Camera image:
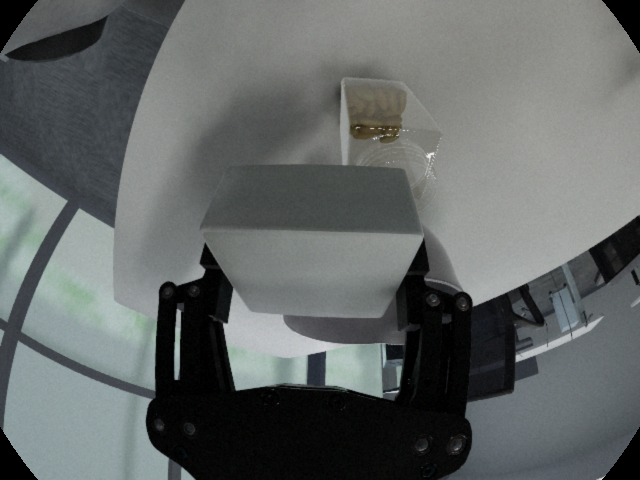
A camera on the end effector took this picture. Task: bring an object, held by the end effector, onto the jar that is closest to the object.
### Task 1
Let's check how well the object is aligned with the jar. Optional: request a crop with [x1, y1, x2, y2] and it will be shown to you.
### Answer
[150, 20, 540, 410]
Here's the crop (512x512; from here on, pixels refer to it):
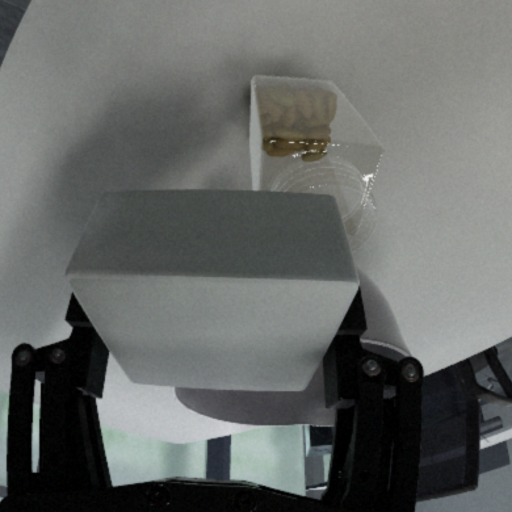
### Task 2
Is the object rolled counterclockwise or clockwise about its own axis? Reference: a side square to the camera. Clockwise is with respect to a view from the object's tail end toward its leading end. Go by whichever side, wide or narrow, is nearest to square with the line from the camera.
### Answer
Counterclockwise
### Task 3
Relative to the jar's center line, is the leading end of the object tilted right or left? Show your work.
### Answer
Leading end at (218, 269)
20 mm back along its center line: (214, 330)
If it were straight, that would be at (216, 330)
The difference has a component of 2.1 px left
At about 3.84 px/mm, that's 2.1 / 3.84 = 0.5 mm
Its tail end leans asin(0.5 / 20) = 1° that way, so its leading end points right
Final answer: Right
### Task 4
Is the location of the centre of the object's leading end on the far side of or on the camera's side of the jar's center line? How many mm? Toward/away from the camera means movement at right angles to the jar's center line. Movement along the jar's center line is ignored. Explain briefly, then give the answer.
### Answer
Leading end at (218, 269), jar at (327, 226)
Gap along the axis ≈ 41.5 mm
Pushed straight on, it lands at (222, 186)
Its miss has a component of 54.3 px towards the camera
Scale that way ≈ 1.95 px/mm
Offset = 54.3 / 1.95 = 27.8 mm
Final answer: 27.8 mm to the camera's side
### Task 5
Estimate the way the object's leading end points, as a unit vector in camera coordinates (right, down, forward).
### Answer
[0.05, -0.80, 0.60]
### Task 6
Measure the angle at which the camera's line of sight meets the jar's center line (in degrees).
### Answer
44
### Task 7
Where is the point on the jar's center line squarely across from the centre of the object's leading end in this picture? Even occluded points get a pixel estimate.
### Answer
(347, 307)
